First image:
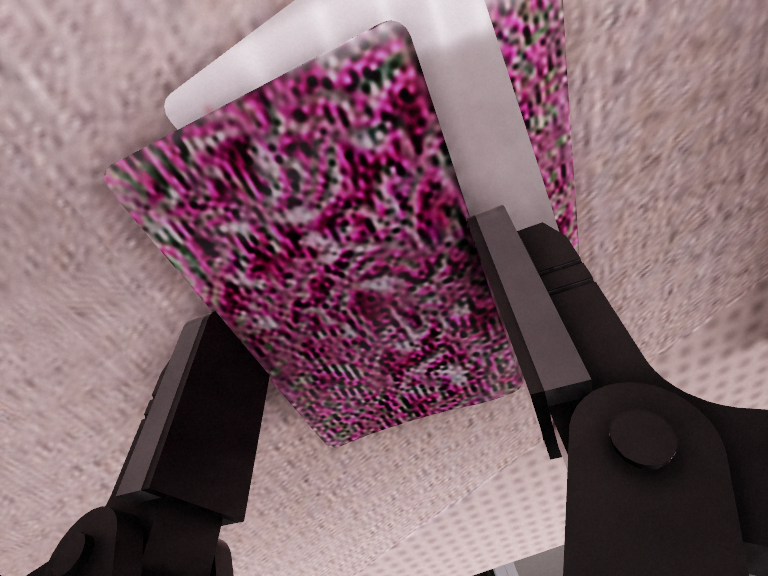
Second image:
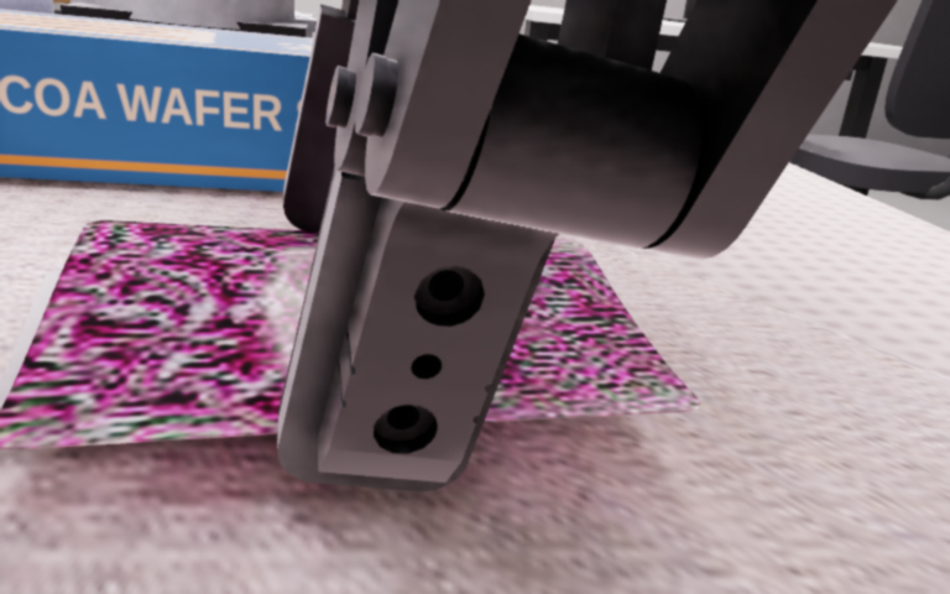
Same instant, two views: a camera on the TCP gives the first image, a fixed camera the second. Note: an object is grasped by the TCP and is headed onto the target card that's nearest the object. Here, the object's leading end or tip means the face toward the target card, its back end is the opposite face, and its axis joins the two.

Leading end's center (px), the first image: (356, 299)
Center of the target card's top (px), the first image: (413, 217)
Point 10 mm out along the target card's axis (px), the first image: (424, 236)
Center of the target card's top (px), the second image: (302, 318)
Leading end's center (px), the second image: (359, 318)
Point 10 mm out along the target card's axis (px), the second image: (304, 264)
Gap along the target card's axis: 8 mm
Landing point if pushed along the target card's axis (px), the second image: (356, 367)
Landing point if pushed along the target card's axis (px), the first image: (353, 279)

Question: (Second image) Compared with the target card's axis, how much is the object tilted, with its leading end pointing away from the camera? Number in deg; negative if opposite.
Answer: 8

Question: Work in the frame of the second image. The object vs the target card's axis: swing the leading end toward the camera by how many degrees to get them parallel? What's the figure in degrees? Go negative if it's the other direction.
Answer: 8

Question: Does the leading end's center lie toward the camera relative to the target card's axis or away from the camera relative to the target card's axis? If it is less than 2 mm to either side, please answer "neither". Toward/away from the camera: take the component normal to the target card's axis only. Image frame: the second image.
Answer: Toward

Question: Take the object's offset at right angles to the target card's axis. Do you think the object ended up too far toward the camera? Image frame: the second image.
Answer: Yes

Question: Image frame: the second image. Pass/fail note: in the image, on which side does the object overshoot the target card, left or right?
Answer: Right

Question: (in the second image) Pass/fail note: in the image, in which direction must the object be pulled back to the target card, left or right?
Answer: Left
